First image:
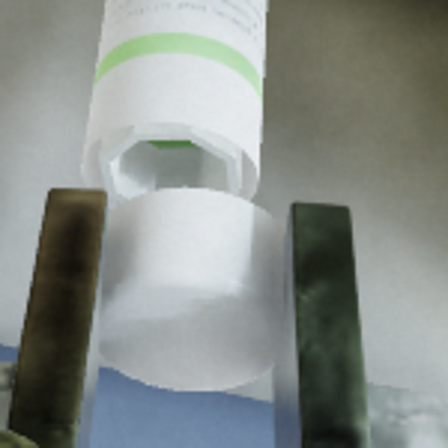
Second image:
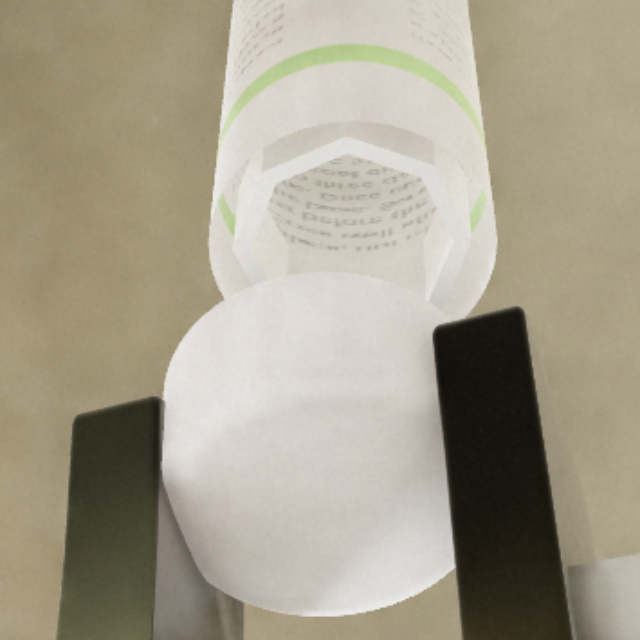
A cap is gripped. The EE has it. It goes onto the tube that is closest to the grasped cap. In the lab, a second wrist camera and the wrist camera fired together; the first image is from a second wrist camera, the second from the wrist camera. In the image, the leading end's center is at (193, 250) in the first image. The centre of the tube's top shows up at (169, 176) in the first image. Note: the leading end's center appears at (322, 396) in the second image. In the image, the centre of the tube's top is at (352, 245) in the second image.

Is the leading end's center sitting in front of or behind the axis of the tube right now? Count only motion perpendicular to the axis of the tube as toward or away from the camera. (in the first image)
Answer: in front
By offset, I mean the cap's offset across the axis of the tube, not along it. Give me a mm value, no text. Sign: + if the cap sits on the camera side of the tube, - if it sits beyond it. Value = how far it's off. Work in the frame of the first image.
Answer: 4.6
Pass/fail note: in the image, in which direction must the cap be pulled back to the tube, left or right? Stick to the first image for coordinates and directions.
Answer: Left
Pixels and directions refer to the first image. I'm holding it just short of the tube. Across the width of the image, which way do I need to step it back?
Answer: To the left.
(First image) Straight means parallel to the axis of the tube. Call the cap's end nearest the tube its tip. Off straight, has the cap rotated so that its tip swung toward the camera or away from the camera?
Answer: Away from the camera
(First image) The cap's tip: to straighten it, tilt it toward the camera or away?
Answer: Toward, by 5.2°.
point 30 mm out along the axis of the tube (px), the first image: (154, 371)
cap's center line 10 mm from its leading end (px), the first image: (188, 314)
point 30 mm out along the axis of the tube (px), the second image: (349, 440)
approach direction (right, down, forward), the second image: [-0.01, -0.52, 0.85]
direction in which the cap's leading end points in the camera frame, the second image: [-0.05, -0.59, 0.80]
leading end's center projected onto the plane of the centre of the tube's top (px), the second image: (325, 303)
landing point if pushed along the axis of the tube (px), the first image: (199, 157)
